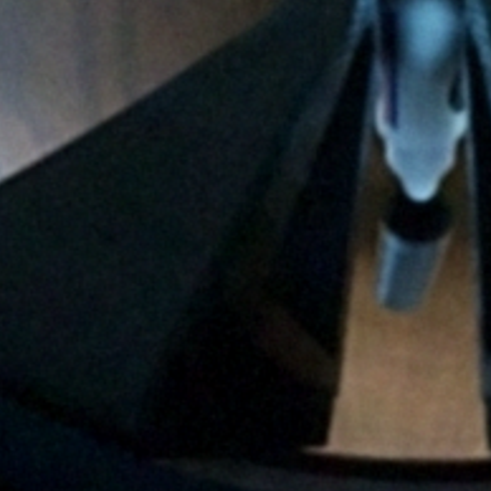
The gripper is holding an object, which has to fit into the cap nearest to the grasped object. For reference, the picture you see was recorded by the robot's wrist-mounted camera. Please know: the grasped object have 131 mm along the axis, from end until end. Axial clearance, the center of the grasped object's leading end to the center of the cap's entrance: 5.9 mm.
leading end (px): x=420, y=207
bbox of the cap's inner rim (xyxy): [386, 194, 449, 240]
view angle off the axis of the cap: 35 degrees
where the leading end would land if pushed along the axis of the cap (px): x=417, y=221
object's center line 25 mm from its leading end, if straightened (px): x=435, y=132
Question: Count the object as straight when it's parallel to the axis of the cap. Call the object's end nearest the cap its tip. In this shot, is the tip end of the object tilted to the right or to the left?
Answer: It's tilted to the right.
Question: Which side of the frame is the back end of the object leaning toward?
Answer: Left
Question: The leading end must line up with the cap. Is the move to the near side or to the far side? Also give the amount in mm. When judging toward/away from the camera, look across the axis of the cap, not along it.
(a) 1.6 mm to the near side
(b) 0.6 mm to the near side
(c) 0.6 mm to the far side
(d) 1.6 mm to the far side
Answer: d
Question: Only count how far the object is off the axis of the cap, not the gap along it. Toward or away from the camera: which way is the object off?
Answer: Toward the camera
